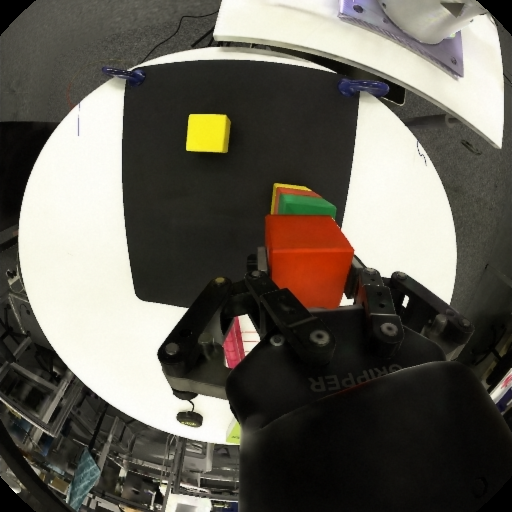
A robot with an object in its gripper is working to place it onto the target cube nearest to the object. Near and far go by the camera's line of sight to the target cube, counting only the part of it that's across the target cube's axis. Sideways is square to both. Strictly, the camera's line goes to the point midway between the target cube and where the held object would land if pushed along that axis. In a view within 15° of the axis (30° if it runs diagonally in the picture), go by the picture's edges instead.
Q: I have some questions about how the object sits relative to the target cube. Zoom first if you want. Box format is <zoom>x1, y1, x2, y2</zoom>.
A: <zoom>220, 170, 390, 340</zoom>
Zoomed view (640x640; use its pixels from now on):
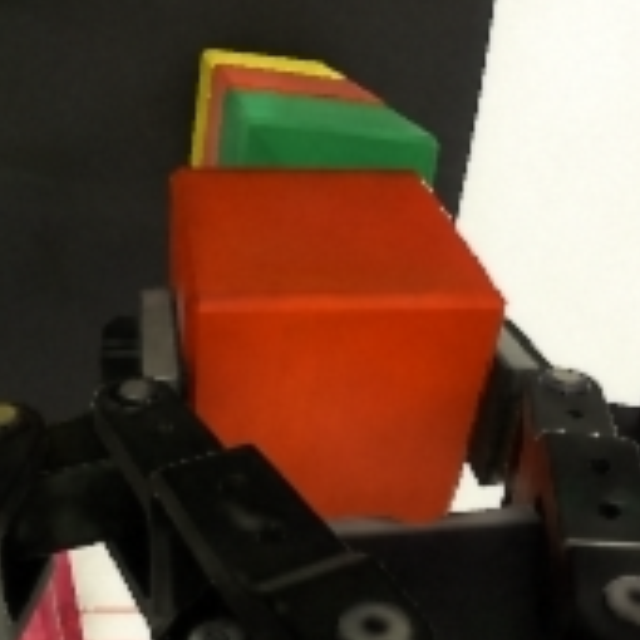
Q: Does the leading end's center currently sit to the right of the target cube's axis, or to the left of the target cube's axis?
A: Left
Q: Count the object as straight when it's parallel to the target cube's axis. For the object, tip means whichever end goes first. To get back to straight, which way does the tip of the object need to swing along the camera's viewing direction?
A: Away from the camera
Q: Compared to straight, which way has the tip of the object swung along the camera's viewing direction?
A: Toward the camera
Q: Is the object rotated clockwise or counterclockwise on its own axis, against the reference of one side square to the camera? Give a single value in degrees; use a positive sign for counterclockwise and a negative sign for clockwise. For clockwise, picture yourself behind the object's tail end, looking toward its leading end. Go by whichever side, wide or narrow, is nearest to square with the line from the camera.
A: -19
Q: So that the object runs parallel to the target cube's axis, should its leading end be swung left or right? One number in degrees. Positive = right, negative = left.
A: -5
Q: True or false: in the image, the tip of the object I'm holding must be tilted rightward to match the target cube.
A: False
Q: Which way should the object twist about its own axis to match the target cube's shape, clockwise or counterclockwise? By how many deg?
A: 5 degrees clockwise
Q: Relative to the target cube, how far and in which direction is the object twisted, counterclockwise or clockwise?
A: It's twisted 5° counterclockwise.
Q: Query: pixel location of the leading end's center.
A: [289, 275]
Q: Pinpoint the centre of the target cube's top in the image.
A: [332, 226]
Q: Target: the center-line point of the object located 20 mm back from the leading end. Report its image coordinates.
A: [305, 329]
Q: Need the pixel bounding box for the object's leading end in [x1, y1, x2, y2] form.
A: [170, 165, 419, 374]
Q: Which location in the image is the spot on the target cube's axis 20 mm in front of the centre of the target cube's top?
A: [350, 253]
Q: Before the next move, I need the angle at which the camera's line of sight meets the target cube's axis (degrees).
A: 22
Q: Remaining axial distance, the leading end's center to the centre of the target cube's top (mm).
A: Hard to tell at this size: probably 16 to 39 mm. A closer look would settle it.
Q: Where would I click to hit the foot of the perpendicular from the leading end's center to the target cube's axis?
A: [364, 275]
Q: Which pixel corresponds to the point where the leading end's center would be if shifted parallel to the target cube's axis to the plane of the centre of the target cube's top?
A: [267, 226]
